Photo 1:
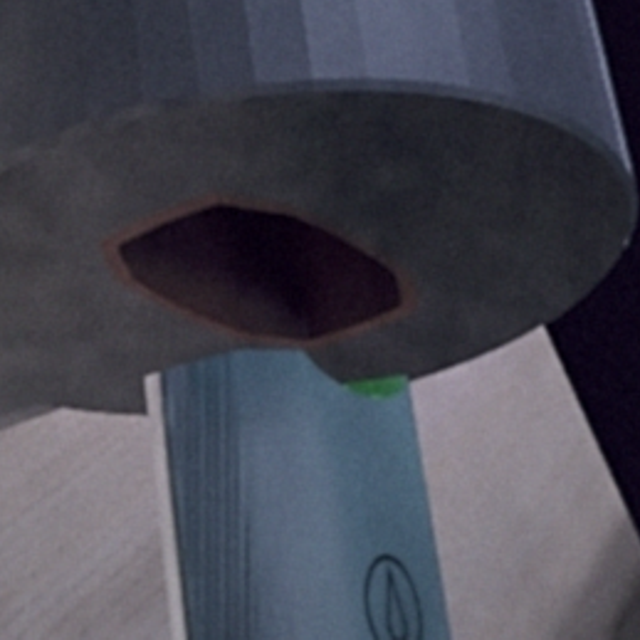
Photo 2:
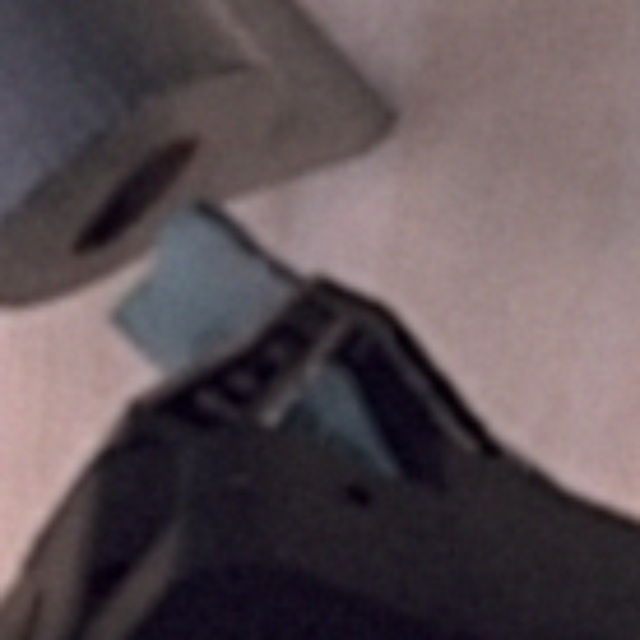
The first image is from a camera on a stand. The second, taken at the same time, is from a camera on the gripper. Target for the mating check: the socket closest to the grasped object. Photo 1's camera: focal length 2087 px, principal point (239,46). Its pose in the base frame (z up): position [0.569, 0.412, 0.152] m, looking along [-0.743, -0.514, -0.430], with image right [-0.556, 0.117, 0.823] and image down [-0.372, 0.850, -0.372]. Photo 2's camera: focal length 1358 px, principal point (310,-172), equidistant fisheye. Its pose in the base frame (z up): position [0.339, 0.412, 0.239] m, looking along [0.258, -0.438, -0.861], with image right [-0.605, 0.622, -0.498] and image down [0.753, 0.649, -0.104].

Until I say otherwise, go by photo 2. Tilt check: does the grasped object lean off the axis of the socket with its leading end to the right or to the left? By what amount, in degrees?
left, 10 degrees

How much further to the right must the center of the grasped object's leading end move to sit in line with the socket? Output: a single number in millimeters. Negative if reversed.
3.0

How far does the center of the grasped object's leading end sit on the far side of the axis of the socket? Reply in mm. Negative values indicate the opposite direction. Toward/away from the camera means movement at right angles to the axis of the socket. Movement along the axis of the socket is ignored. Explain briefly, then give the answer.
Photo 2: leading end at (157,260), socket at (135,197)
Photo 1: leading end at (283,382), socket at (266,277)
Let g be the gap along the axis, d the offset away from photo 2's camera, and s the offset to the right in photo 2
s ≈ -3.0 mm
In photo 2 it looks 9.2 mm out along the axis: 0.95 g + 0.32 d = 9.2
In photo 1 it looks 0.2 mm across the axis (right is positive): -1.0 d - 0.07 s = 0.2
Solving: g = 9.7 mm, d = 0.0 mm
Answer: 0.0

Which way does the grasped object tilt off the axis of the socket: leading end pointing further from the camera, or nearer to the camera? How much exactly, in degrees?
further, 1 degree
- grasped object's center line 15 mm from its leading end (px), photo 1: (313,596)
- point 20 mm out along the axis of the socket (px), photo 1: (302,536)
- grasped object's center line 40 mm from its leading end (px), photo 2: (366,442)
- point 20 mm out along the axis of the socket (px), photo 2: (216,301)
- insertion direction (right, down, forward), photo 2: [-0.62, -0.65, 0.44]
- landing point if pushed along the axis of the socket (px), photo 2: (119,210)
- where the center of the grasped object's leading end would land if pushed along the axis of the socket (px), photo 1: (266,259)

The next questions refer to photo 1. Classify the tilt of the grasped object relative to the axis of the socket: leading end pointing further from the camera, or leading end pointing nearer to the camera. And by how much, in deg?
nearer, 10 degrees
